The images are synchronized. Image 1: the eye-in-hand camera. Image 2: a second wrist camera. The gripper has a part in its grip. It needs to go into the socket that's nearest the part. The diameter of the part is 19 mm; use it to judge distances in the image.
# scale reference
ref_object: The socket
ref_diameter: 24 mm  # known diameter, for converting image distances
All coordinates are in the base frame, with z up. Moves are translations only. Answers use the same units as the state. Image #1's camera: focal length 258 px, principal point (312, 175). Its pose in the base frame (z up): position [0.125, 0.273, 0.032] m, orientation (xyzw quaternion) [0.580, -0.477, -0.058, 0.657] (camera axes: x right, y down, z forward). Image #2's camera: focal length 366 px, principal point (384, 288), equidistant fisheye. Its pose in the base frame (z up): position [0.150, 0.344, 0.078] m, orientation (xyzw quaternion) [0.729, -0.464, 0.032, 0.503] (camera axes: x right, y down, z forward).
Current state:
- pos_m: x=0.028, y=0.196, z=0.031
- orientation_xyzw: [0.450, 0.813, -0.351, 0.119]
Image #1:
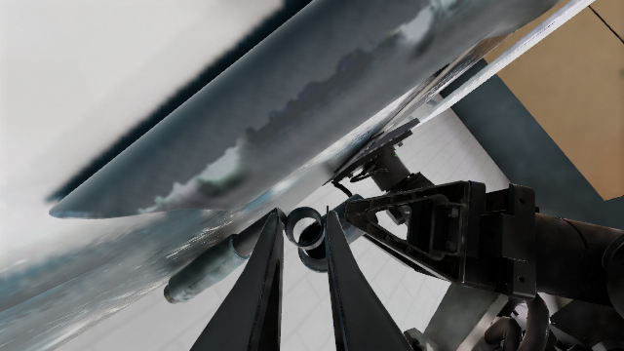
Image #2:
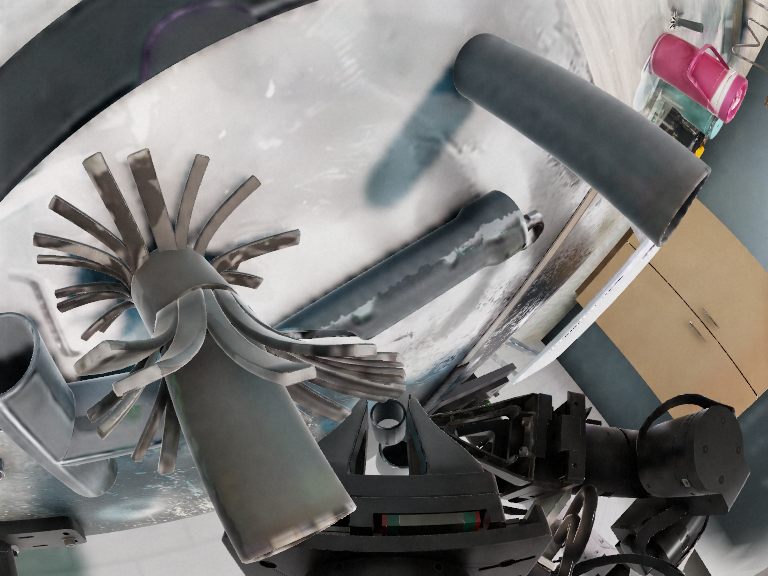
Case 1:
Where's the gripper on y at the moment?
0.196
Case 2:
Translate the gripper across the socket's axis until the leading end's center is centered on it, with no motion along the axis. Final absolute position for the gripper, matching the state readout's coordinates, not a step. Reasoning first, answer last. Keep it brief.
Now at x=0.028, y=0.196, z=0.031
Move by x=0.001, y=-0.002, z=0.012
x: 0.028 + 0.001 = 0.029
y: 0.196 - 0.002 = 0.194
z: 0.031 + 0.012 = 0.043
Answer: x=0.029, y=0.194, z=0.043
